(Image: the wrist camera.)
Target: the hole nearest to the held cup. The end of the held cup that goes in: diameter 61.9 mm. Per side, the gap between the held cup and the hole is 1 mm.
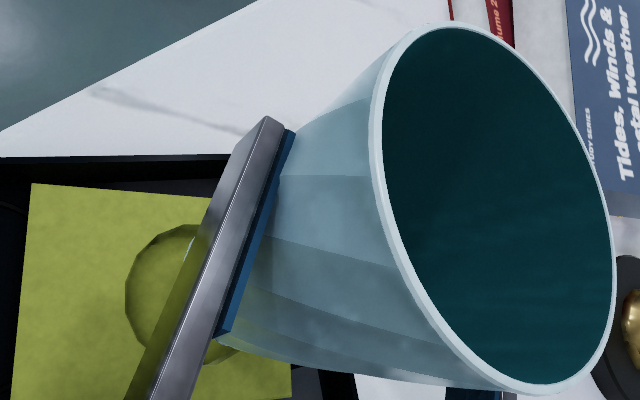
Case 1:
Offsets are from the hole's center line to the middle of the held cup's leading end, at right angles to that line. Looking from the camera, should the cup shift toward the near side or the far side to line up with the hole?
Near side
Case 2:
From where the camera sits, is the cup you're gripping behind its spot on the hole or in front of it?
Behind
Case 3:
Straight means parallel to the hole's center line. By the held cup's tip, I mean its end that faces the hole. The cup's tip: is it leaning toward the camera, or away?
toward
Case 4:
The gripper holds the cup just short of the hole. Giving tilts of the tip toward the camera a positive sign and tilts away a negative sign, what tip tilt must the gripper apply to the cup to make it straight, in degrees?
-6°
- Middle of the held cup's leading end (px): [249, 277]
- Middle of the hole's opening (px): [199, 293]
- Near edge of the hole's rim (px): [126, 318]
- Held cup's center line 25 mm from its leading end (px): [280, 267]
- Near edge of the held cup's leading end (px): [184, 300]
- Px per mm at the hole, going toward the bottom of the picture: 2.2
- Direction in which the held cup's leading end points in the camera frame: [-0.58, 0.27, 0.77]
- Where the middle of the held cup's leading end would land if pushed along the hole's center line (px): [227, 285]
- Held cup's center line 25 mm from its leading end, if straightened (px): [274, 269]
